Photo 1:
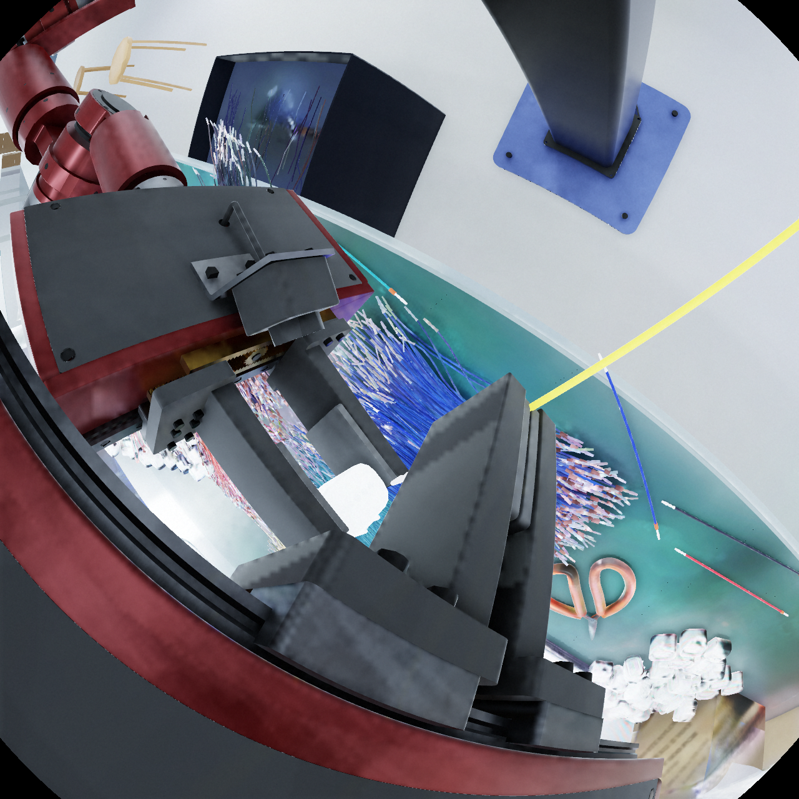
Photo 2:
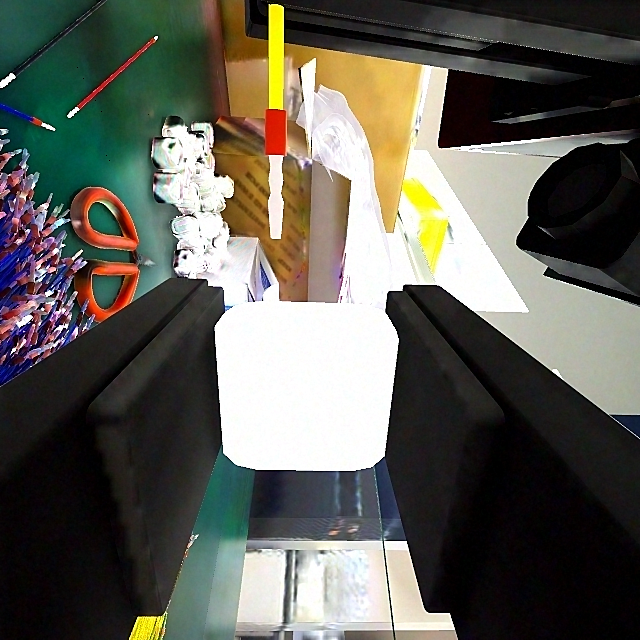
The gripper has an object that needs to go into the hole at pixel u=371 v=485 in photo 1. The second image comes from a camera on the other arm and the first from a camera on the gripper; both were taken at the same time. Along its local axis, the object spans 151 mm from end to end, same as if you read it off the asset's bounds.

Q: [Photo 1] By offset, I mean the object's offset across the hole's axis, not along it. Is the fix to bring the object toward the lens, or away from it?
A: Away from the lens, 2 mm.

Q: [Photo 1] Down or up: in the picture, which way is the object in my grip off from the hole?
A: down
